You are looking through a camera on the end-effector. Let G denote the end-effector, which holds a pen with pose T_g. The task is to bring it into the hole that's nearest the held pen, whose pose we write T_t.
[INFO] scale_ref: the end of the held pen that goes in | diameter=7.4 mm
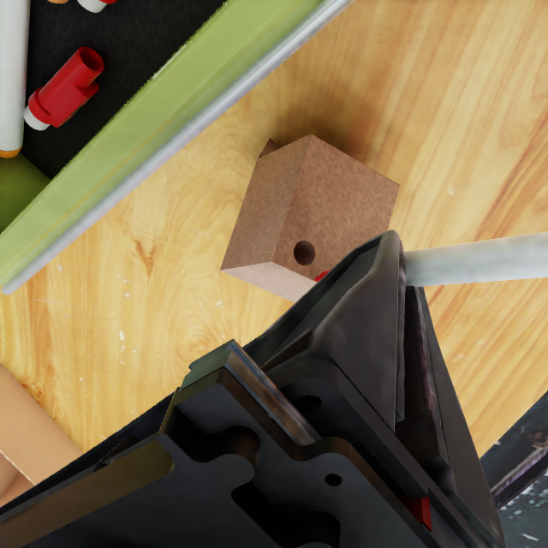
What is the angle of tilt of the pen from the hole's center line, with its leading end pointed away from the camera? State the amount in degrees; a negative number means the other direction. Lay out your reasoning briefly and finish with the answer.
If it were straight, the pen would be seen about 33° from end-on
It's seen about 37° from end-on
Its back end leans 37 - 33 = 4° away from the camera, so its leading end points towards the camera
Answer: -4
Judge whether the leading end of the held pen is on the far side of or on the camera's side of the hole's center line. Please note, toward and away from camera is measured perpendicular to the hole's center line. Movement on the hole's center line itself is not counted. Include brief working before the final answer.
Leading end at (315, 279), hole at (304, 253)
Gap along the axis ≈ 1.9 mm
Pushed straight in, it lands at (312, 279)
Its miss has a component of 4.1 px away from the camera
Scale that way ≈ 2.63 px/mm
Offset = 4.1 / 2.63 = 1.6 mm
Answer: far side
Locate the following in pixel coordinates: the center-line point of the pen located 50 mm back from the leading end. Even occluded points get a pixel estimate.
(431, 266)
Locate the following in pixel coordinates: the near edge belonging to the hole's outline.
(293, 254)
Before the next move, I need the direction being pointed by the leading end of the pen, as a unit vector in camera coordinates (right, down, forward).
[-0.54, 0.07, 0.84]
